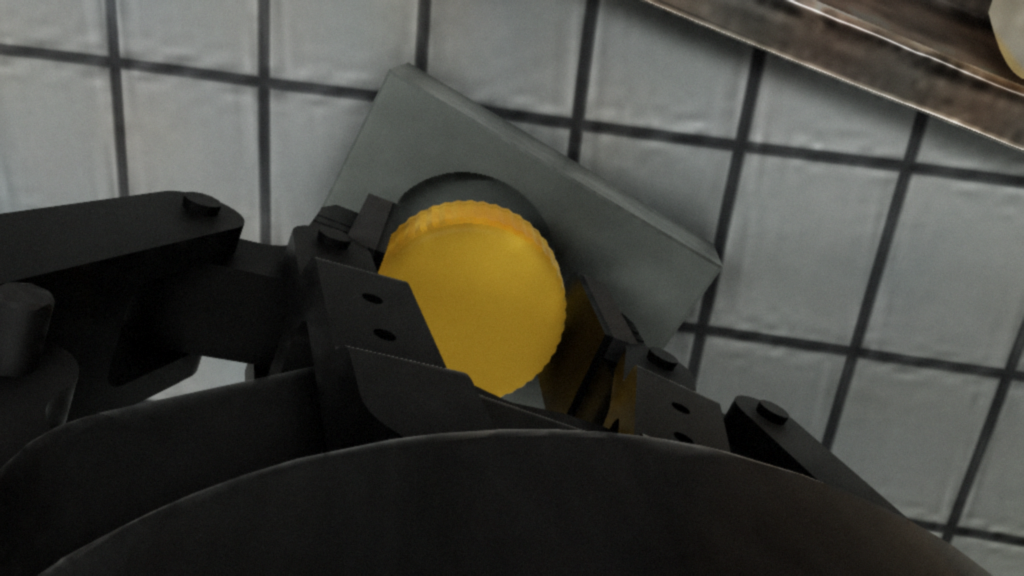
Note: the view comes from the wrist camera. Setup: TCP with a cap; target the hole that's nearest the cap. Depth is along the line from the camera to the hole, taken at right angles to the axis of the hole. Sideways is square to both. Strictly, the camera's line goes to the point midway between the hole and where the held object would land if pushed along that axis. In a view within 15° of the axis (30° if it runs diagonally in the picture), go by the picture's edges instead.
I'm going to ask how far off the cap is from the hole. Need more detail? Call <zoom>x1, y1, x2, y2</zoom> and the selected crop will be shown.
<zoom>310, 60, 640, 390</zoom>
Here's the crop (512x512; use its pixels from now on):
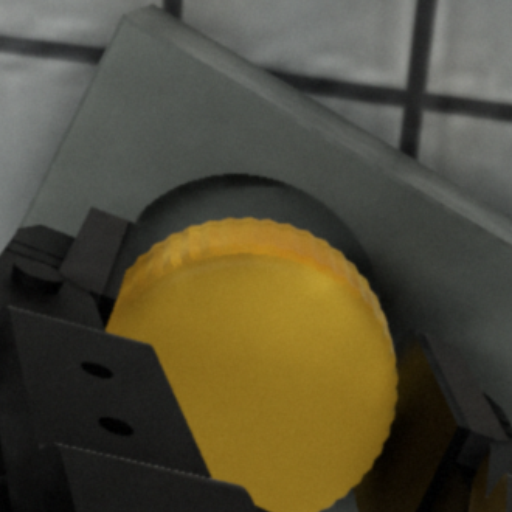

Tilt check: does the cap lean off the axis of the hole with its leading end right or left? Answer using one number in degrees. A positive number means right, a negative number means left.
-9

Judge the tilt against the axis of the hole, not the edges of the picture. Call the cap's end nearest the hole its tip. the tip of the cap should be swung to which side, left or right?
right

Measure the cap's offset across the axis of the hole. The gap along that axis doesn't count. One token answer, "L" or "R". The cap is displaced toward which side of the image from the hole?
R

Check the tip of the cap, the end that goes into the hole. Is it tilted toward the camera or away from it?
Away from it

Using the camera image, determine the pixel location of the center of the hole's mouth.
(241, 312)

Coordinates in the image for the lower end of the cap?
(243, 361)

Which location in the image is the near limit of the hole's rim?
(301, 189)

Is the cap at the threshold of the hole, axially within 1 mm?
no

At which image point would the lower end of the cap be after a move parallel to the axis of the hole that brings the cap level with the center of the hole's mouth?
(264, 316)

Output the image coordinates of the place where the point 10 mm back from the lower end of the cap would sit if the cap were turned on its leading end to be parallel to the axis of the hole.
(230, 388)
